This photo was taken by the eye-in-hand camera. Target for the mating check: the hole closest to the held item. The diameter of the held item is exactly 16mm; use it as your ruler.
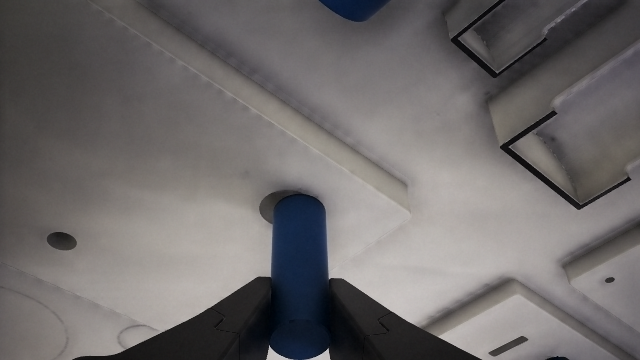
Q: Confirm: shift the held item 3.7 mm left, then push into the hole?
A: Not yet. Tilt the held item's tail end 7° to the far side, pivoting on its leading end. Then make that move, and push it straight in.
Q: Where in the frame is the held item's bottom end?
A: (299, 212)
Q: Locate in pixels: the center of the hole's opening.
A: (287, 209)
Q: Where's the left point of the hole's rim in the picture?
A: (259, 209)
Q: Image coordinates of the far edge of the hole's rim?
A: (287, 227)
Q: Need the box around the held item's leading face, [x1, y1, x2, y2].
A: [273, 192, 325, 232]
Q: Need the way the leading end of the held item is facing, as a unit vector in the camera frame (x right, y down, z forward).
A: [-0.02, -0.63, 0.77]
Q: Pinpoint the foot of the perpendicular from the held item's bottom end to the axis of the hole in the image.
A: (287, 213)
